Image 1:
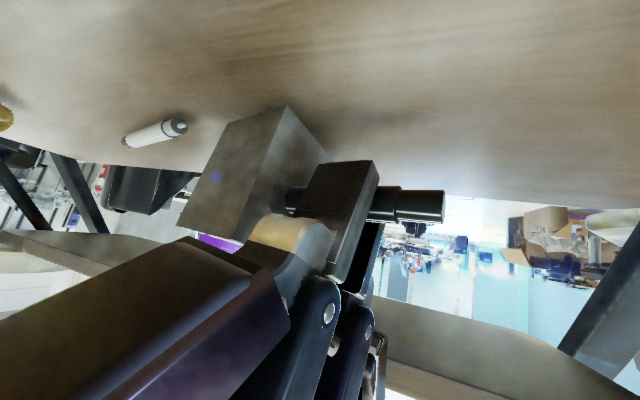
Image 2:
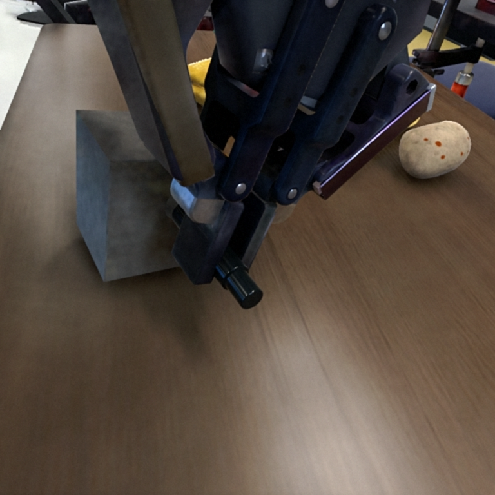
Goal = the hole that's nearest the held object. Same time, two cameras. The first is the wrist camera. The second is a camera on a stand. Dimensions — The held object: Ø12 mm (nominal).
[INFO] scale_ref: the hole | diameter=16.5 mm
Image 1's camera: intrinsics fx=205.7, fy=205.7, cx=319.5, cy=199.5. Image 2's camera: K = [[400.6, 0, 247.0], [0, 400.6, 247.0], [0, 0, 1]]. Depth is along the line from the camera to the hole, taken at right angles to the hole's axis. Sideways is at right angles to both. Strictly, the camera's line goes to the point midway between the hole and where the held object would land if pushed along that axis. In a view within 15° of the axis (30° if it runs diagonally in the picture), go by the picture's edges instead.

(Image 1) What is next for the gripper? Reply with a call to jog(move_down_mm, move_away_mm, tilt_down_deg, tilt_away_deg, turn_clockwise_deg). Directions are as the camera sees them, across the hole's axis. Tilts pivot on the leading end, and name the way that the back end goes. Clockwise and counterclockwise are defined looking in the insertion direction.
jog(-0.2, -1.5, 0, 1, 0)
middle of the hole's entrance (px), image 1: x=283, y=199
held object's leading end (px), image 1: x=293, y=200
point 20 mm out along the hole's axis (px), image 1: x=319, y=201
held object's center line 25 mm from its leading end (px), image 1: x=344, y=202
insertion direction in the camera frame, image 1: [-0.81, -0.03, 0.58]
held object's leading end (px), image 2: x=184, y=212
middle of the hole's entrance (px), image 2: x=182, y=204
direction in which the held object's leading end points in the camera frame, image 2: [-0.53, -0.61, 0.58]
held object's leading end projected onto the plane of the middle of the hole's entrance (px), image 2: x=179, y=205
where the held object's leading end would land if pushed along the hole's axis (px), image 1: x=285, y=200
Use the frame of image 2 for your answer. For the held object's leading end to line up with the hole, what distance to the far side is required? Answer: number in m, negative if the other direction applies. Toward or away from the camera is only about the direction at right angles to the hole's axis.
0.0006
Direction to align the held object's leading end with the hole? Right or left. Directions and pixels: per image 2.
right
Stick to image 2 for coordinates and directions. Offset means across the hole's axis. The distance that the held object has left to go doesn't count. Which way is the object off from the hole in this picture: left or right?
left
